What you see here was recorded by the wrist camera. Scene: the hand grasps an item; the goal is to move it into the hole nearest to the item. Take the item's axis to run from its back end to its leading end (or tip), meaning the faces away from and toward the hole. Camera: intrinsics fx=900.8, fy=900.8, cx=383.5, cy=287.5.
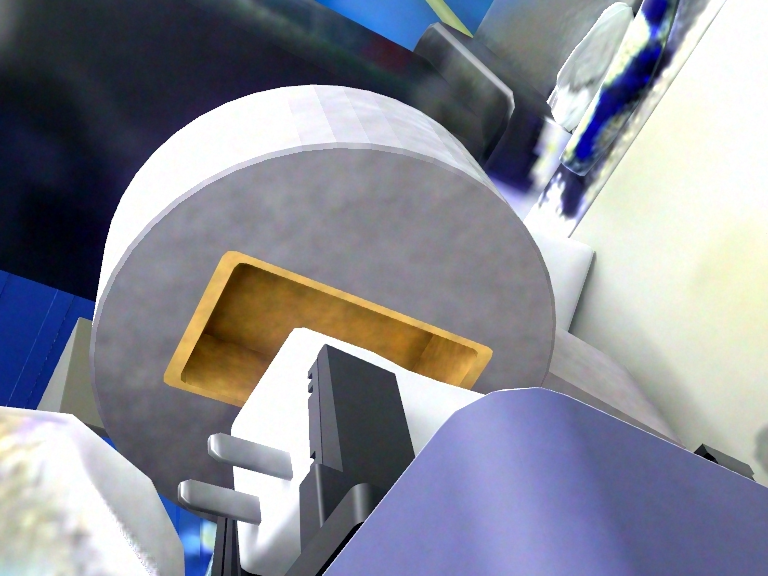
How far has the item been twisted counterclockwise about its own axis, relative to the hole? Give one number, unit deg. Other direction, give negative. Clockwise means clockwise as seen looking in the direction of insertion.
-2
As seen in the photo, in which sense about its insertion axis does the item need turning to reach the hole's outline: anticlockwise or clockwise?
anticlockwise
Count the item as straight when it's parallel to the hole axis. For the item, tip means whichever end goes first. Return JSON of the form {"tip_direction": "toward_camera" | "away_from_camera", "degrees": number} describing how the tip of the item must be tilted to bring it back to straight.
{"tip_direction": "away_from_camera", "degrees": 6}
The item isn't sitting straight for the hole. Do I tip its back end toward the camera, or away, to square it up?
Toward
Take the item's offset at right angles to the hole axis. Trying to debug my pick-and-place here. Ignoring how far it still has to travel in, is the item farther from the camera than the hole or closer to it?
Farther
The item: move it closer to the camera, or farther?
Closer
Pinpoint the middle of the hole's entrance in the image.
(333, 365)
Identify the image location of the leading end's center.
(382, 413)
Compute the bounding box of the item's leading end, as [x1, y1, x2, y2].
[228, 320, 526, 489]
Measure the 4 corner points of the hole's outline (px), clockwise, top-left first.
(237, 260), (481, 350), (414, 454), (177, 380)
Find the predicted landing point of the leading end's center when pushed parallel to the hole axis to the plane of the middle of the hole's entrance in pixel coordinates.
(374, 386)
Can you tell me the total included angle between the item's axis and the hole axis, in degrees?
6
